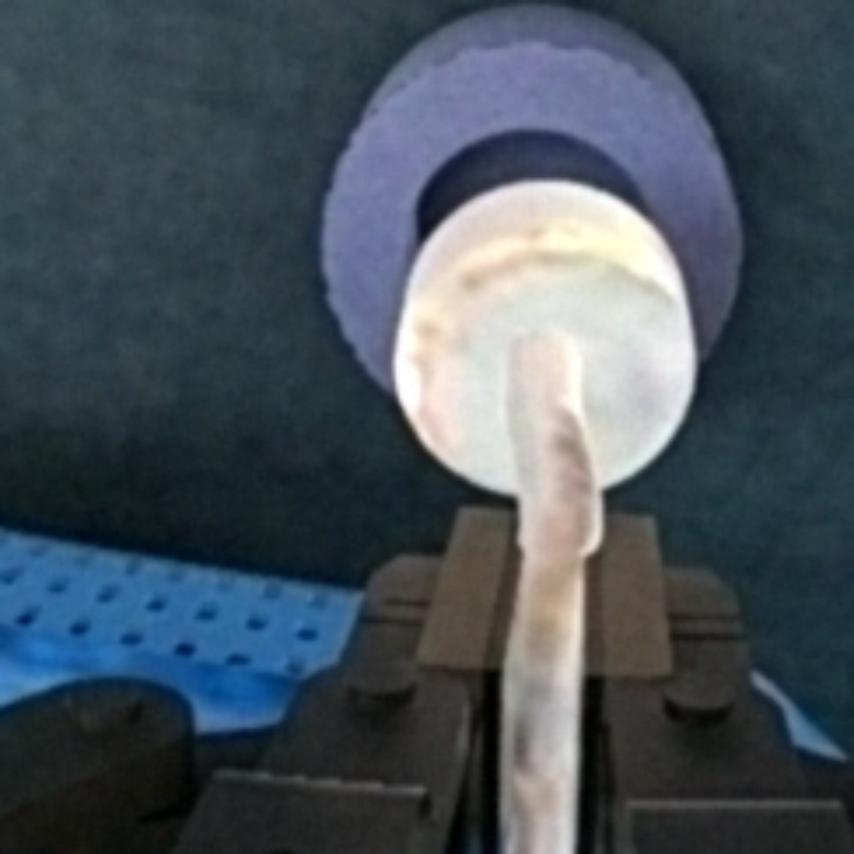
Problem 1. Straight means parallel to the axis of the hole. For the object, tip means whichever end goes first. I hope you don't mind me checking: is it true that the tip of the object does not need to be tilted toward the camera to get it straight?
Yes

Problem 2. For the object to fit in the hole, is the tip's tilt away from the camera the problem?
No

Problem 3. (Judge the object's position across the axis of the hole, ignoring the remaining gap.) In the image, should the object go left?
Yes

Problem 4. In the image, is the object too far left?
No

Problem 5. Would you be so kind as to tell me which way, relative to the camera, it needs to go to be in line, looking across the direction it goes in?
Away from the camera
